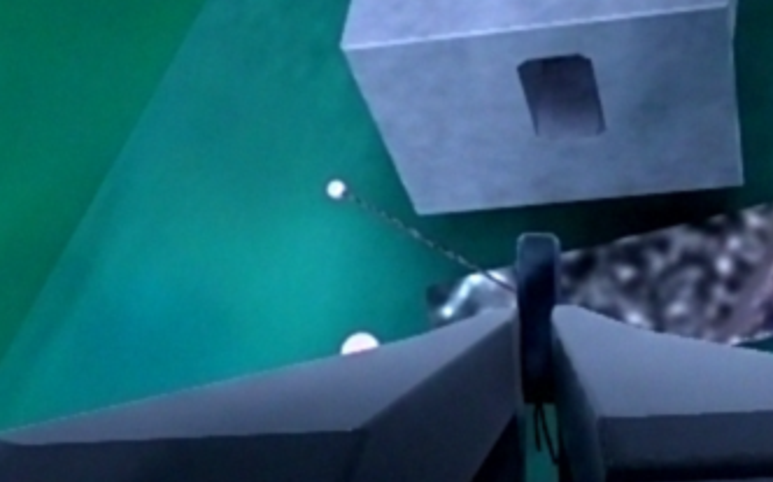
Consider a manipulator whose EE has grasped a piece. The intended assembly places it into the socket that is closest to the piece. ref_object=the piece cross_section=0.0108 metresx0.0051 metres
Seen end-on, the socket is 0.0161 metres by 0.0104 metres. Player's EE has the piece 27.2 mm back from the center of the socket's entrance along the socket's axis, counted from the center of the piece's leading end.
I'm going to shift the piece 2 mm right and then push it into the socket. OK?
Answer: No. Tilt the piece's tail end 4 degrees left, pivoting on its leading end. Turn it 14 degrees counterclockwise, as seen from its tail end. Then make that move, and guide it straight in.

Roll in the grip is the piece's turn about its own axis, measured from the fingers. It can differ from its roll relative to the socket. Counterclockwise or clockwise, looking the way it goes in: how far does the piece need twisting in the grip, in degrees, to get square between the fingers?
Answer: counterclockwise, 5 degrees

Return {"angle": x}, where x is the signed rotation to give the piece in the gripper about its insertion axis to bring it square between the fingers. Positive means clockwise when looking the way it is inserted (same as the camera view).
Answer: {"angle": -5}
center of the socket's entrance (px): [562, 99]
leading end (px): [537, 245]
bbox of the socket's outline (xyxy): [518, 54, 605, 141]
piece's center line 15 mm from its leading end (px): [539, 346]
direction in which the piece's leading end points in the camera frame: [-0.05, -0.81, 0.59]
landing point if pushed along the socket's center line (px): [547, 93]
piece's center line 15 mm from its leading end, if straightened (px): [530, 345]
